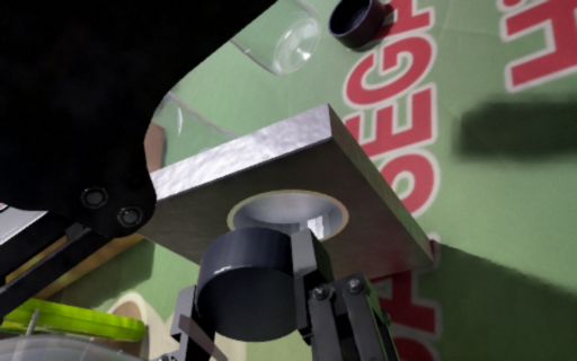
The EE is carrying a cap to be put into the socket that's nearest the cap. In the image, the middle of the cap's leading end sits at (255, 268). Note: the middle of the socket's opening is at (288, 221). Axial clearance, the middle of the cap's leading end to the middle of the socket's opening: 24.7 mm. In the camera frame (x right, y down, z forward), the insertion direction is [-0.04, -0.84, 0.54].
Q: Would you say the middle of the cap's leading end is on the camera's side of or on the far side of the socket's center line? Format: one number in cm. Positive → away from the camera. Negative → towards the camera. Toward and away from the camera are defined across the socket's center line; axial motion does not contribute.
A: -1.05
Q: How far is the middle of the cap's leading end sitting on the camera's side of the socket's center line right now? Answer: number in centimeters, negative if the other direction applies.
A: 1.05
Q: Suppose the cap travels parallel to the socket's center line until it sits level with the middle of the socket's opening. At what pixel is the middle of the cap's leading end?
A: (255, 210)
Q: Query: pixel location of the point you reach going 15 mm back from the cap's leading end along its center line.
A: (254, 300)
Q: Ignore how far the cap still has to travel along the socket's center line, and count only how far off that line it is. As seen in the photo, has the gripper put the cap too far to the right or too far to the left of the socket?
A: It has put it too far to the left.
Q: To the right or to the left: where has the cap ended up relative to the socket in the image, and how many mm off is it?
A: To the left, 12.9 mm
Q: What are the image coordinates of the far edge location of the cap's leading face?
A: (257, 305)
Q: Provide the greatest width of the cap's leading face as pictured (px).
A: 110 px
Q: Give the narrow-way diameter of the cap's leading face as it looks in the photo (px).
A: 78 px
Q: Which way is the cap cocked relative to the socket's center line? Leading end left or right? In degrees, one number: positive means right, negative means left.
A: 1
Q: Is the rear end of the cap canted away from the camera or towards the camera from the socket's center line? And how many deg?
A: Towards, 22 degrees
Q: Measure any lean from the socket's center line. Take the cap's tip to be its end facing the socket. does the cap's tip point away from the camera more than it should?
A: yes
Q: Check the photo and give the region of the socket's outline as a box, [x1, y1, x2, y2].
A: [233, 193, 343, 245]
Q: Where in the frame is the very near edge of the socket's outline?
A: (289, 193)
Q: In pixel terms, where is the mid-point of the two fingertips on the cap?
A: (251, 277)
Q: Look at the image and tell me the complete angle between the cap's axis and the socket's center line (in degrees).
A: 22 degrees
